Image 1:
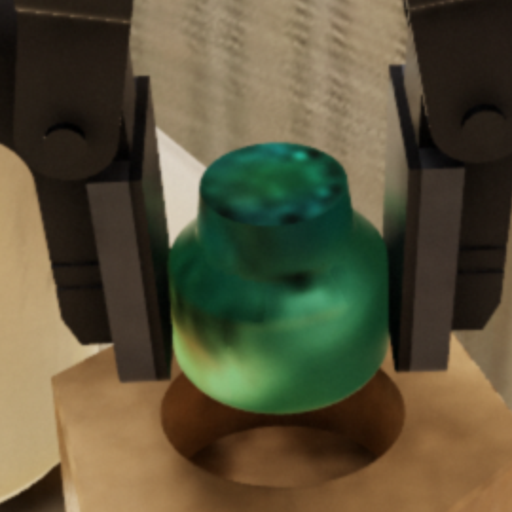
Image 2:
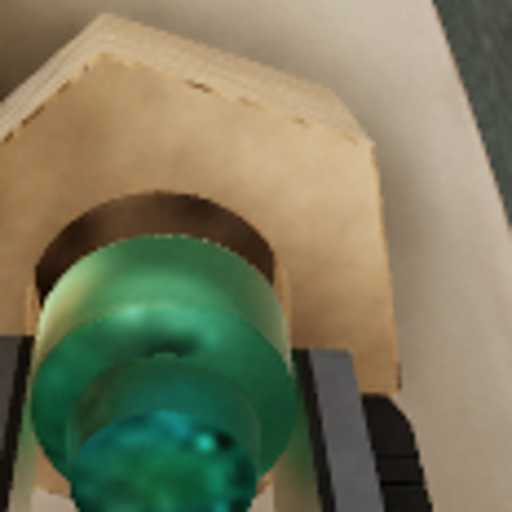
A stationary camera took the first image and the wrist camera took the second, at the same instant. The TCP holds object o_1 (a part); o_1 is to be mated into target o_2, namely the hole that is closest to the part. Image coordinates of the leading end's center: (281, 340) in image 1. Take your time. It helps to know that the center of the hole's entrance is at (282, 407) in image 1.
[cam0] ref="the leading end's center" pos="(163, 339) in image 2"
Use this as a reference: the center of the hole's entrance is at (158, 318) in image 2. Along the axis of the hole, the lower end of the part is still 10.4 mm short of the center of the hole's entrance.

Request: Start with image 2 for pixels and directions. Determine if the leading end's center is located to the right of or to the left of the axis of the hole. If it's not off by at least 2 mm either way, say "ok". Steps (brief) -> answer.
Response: Leading end at (163, 339), hole at (158, 318)
Gap along the axis ≈ 10.4 mm
Pushed straight in, it lands at (160, 305)
Its miss has a component of 3.0 px to the right
Scale that way ≈ 7.37 px/mm
Offset = 3.0 / 7.37 = 0.4 mm
So: ok
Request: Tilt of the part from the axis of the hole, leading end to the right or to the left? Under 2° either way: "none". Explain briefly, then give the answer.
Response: Leading end at (163, 339)
20 mm back along its center line: (162, 438)
If it were straight, that would be at (169, 418)
The difference has a component of 8.5 px to the left
At about 8.97 px/mm, that's 8.5 / 8.97 = 0.9 mm
Its back end leans asin(0.9 / 20) = 3° that way, so its leading end points to the right
So: right
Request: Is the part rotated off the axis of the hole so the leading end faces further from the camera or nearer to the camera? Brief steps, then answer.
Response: If it were straight, the part would be seen about 26° from end-on
It's seen about 34° from end-on
Its back end leans 34 - 26 = 8° further from the camera, so its leading end points nearer to the camera
So: nearer
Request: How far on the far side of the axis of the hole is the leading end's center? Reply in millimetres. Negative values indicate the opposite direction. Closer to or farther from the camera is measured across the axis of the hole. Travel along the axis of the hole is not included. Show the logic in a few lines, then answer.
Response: Image 2: leading end at (163, 339), hole at (158, 318)
Image 1: leading end at (281, 340), hole at (282, 407)
Let g be the gap along the axis, d the offset away from image 2's camera, and s the offset to the right in image 2
s ≈ 0.4 mm
In image 2 it looks 2.7 mm out along the axis: 0.42 g + 0.91 d = 2.7
In image 1 it looks 9.6 mm out along the axis: 0.81 g - 0.58 d + 0.09 s = 9.6
Solving: g = 10.5 mm, d = -1.9 mm
So: -1.9
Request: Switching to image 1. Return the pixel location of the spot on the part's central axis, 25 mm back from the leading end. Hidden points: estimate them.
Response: (273, 201)
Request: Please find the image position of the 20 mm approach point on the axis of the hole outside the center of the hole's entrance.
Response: (279, 291)
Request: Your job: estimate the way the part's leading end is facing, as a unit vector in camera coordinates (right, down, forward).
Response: [0.07, 0.84, 0.54]
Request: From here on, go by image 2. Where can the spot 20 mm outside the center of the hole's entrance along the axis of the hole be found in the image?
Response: (163, 388)
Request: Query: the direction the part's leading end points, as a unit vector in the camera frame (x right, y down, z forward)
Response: [0.06, -0.56, 0.83]
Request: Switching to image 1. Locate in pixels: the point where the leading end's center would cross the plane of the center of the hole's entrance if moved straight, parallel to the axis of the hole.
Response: (282, 399)
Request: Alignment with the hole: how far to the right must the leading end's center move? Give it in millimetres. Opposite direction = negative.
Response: -0.1
